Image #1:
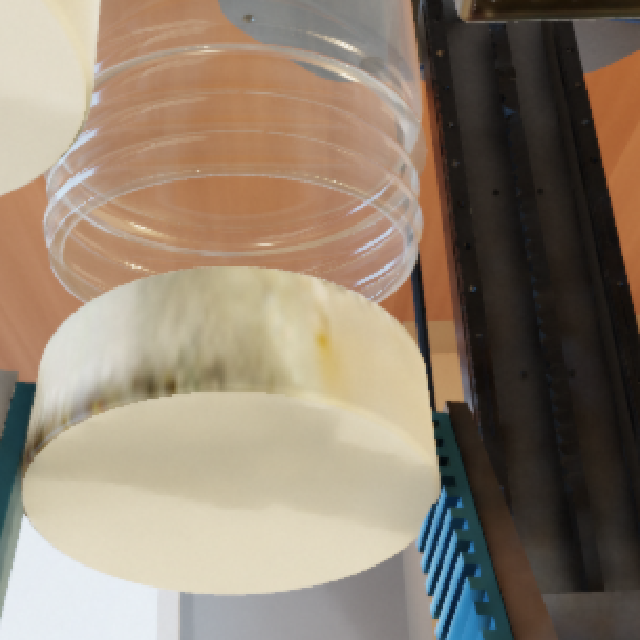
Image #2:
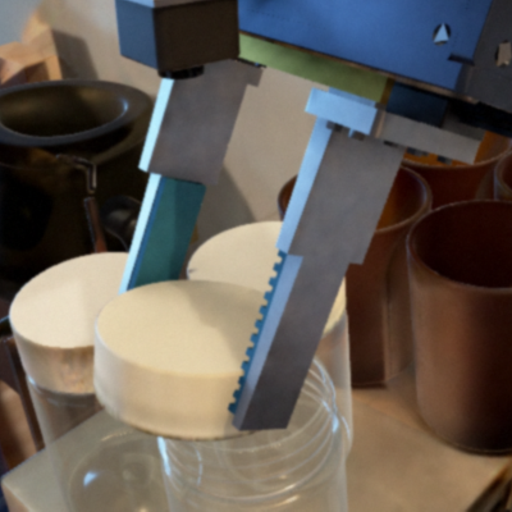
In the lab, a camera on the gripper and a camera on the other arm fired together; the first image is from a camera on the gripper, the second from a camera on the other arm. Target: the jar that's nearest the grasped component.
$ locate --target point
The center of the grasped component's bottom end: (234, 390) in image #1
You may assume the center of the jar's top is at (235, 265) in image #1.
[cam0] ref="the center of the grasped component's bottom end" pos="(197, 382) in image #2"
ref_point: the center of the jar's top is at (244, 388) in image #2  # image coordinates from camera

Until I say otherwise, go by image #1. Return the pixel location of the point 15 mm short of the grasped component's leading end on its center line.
(232, 474)
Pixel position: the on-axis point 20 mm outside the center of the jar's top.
(236, 391)
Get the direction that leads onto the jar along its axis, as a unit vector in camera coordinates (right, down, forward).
[-0.04, -0.88, 0.48]
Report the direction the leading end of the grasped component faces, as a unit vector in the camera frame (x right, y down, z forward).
[-0.03, -0.73, 0.68]
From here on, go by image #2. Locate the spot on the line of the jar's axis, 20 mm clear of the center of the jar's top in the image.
(238, 339)
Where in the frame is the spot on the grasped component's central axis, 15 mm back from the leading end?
(200, 338)
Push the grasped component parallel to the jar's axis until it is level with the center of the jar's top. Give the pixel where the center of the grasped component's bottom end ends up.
(203, 416)
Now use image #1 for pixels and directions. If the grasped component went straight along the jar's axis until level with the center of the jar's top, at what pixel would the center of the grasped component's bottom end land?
(234, 311)
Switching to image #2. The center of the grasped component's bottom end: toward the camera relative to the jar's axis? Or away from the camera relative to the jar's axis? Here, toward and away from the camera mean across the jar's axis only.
Toward
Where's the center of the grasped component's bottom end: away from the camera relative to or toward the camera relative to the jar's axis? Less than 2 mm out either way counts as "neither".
Toward
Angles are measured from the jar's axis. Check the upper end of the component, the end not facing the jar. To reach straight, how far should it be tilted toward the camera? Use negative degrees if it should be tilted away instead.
10°
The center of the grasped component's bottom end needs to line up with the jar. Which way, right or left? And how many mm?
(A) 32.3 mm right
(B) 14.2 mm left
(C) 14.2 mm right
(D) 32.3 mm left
C
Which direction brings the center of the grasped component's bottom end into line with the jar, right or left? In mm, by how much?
14.2 mm right
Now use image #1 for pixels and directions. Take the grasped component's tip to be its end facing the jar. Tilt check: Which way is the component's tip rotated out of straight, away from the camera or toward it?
The tip is rotated 14° away from the camera.
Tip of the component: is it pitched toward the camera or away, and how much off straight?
Away, 14°
